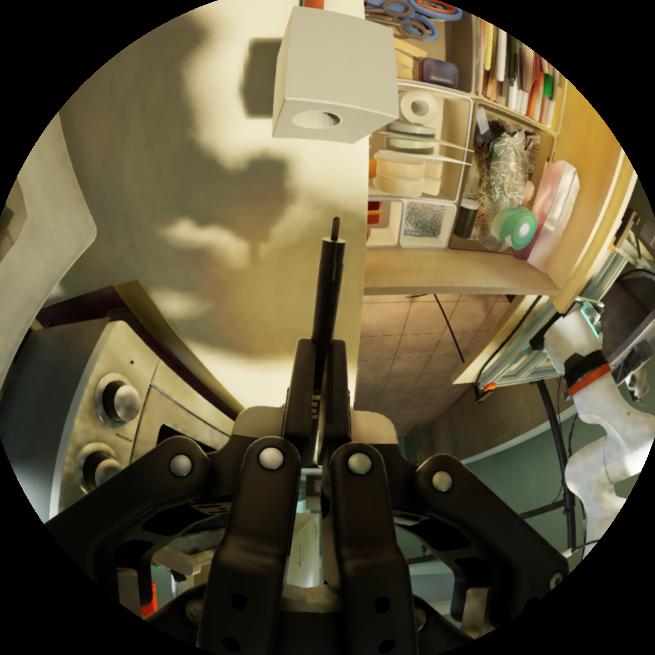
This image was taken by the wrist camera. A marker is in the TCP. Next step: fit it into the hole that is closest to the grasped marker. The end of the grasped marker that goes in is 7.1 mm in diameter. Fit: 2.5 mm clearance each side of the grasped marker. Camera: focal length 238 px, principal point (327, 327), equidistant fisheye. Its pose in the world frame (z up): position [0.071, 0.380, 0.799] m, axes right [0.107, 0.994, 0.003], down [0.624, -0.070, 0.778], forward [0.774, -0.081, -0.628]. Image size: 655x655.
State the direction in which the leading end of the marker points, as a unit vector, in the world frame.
[-0.92, 0.21, -0.32]
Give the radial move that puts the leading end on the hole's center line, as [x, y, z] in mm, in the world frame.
[-0.5, -5.5, -0.5]
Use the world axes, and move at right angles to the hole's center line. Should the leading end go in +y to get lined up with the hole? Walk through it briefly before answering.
Move right ≈ -5.5 mm, along [0.12, 0.99, 0.01]
Move away from the camera ≈ 0.5 mm, along [0.42, -0.05, -0.91]
y: -5.5 × 0.99 + 0.5 × -0.05 = -5.5 mm
Final answer: no
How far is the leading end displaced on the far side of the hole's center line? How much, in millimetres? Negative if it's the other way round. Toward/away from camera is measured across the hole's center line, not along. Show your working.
Leading end at (337, 216), hole at (317, 120)
Gap along the axis ≈ 27.5 mm
Pushed straight in, it lands at (338, 120)
Its miss has a component of 0.7 px toward the camera
Scale that way ≈ 1.38 px/mm
Offset = 0.7 / 1.38 = 0.5 mm
Final answer: -0.5
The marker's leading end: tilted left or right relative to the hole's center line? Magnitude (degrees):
6° right
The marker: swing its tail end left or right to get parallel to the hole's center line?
right
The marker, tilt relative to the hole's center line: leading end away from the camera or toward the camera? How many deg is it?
6° toward
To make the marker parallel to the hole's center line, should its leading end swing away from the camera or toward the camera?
away
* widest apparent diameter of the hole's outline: 46 px
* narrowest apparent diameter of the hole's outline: 17 px
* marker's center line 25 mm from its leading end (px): (326, 301)
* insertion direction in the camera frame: [0.02, -0.90, -0.44]
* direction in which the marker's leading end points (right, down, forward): [0.11, -0.84, -0.53]
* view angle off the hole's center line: 66°
